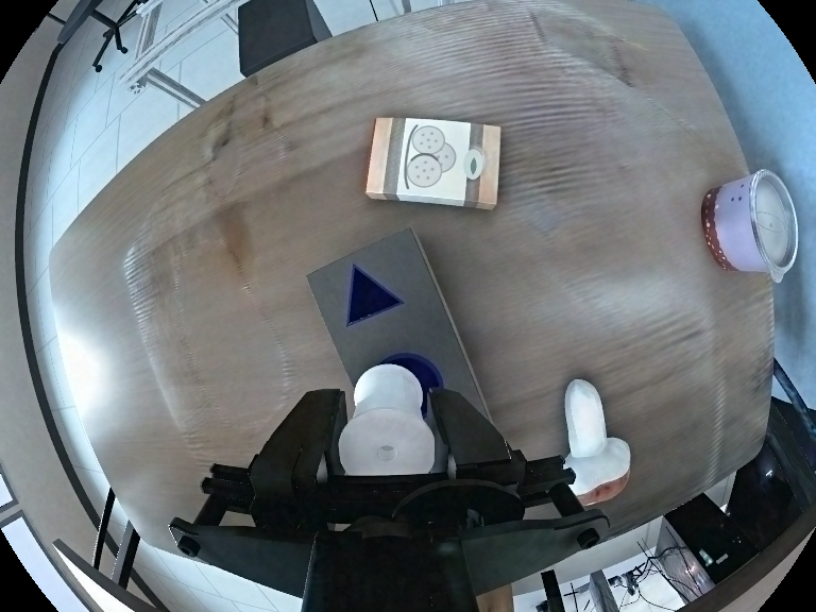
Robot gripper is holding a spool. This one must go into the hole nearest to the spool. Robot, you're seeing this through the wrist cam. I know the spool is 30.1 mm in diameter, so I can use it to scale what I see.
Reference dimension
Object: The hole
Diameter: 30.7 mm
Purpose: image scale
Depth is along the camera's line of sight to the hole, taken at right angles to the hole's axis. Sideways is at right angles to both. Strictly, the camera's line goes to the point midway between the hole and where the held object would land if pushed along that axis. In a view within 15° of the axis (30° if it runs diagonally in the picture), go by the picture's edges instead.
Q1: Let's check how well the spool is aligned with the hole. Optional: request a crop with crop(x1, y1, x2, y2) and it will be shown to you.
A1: crop(310, 340, 470, 500)
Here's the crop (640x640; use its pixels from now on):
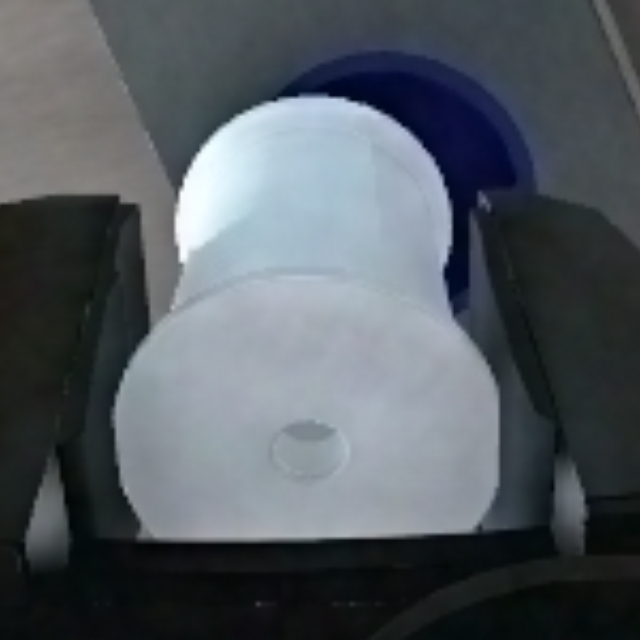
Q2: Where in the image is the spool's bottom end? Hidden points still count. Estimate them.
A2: (314, 224)
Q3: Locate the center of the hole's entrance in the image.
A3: (387, 194)
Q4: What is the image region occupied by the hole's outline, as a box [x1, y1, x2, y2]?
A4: [260, 71, 516, 309]
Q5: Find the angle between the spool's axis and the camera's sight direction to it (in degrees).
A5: 21.3°
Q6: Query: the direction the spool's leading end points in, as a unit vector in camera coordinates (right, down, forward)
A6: [-0.05, -0.09, 0.99]
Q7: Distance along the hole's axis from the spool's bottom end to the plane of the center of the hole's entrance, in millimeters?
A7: 11.9 mm
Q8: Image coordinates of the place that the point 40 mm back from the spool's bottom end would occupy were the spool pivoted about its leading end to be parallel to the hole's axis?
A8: (227, 392)
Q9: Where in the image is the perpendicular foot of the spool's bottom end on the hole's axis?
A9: (373, 230)
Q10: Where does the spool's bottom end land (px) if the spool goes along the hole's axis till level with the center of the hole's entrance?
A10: (332, 188)
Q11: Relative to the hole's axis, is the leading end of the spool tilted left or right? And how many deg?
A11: Left, 9.0°
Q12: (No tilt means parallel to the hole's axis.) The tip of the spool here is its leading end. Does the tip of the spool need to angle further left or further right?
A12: Further right
